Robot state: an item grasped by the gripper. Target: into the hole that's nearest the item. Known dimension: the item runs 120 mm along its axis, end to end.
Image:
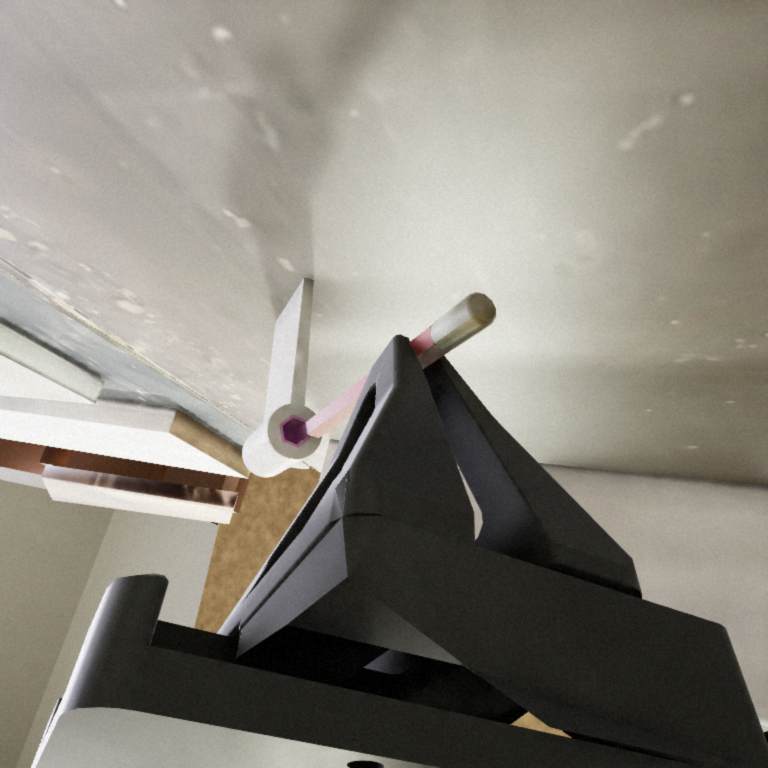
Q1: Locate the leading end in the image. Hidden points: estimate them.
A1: (307, 432)

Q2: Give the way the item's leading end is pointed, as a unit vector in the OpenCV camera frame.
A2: [-0.41, 0.29, 0.87]

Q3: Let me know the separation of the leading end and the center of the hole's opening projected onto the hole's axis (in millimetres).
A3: 1

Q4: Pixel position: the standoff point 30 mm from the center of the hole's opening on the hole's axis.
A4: (318, 413)

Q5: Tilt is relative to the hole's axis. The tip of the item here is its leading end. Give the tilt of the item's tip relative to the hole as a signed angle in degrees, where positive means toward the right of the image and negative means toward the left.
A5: -2°

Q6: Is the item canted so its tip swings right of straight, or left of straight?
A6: Left

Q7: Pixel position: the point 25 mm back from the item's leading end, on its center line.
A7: (330, 416)

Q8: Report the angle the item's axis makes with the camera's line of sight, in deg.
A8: 22

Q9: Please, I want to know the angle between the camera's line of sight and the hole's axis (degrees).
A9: 18

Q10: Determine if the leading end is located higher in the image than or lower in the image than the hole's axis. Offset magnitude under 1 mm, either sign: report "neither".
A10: neither

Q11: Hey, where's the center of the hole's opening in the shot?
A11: (295, 431)

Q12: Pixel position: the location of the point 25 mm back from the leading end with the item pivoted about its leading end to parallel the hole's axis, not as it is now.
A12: (327, 419)

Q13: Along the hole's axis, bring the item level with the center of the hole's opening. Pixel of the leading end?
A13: (307, 433)

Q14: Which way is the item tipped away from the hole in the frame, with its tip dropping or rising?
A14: dropping
